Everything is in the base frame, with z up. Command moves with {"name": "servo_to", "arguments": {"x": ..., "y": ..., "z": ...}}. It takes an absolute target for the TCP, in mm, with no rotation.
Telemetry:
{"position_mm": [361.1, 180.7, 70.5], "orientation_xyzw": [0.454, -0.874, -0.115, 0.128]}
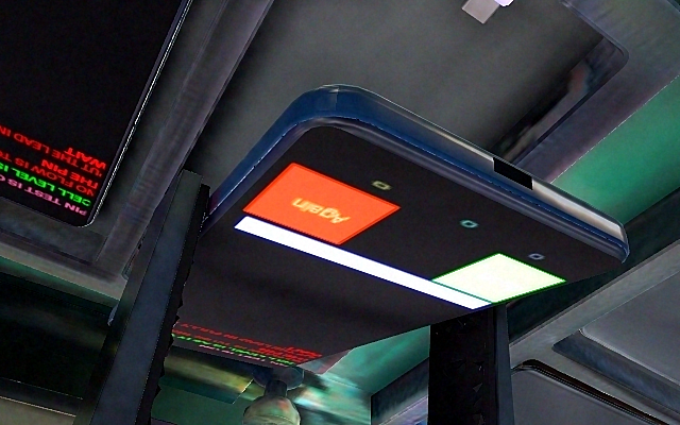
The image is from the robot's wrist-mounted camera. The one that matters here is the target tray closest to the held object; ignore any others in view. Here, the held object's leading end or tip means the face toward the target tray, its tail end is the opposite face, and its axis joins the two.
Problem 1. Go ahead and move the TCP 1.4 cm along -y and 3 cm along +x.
{"name": "servo_to", "arguments": {"x": 391.1, "y": 166.7, "z": 70.5}}
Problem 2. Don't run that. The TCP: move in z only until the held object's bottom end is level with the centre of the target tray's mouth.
{"name": "servo_to", "arguments": {"x": 361.1, "y": 180.7, "z": 30.9}}
